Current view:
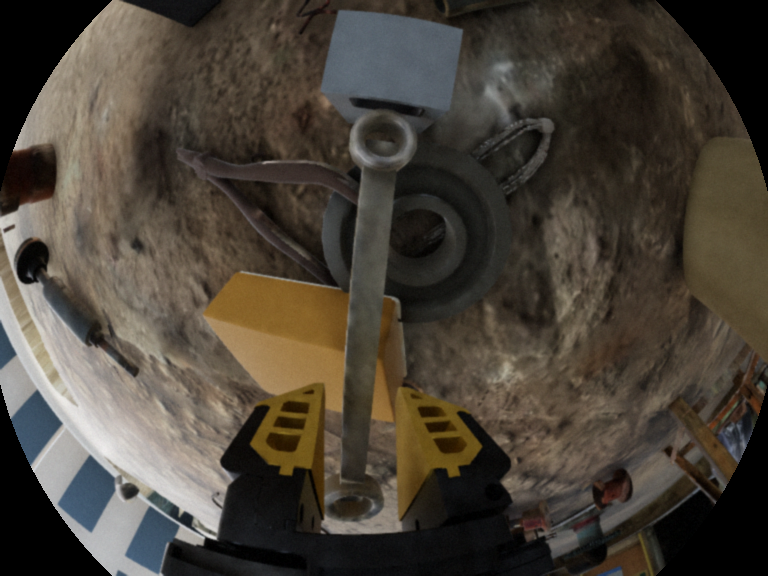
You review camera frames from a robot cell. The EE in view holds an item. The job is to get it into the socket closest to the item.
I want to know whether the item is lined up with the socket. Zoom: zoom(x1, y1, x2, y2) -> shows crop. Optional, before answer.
zoom(280, 90, 590, 400)
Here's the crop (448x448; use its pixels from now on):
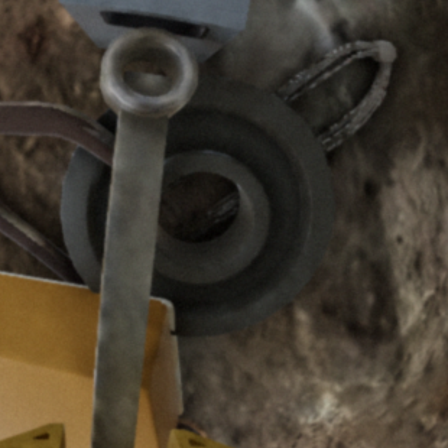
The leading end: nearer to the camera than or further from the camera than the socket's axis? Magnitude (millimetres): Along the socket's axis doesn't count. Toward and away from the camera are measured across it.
Can't tell exactly from this view: probably between 10 mm nearer and 0 mm. A closer look or another angle would help.
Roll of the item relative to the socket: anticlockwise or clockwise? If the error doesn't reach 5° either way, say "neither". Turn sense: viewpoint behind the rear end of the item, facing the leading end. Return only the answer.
clockwise
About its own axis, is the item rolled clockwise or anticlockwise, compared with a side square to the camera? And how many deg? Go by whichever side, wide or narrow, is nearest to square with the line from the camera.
8° clockwise
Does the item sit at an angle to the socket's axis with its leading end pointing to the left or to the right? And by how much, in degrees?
4° left
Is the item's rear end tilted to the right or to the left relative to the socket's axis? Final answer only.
right
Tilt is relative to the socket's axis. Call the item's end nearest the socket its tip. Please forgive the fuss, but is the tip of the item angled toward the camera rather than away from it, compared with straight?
No
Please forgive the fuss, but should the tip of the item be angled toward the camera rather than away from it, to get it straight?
Yes
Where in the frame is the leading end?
(151, 36)
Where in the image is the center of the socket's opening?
(154, 24)
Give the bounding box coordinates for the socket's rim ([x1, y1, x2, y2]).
[103, 11, 207, 38]
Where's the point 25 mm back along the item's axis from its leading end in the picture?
(144, 110)
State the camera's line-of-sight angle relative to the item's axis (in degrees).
62
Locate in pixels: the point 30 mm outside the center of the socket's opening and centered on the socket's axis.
(139, 114)
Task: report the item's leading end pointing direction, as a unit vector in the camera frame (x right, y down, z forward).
[0.08, -0.99, -0.15]
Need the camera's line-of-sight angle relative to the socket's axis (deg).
78
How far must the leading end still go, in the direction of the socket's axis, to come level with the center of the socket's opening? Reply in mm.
5 mm
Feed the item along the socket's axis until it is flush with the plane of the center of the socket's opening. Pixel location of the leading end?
(153, 22)
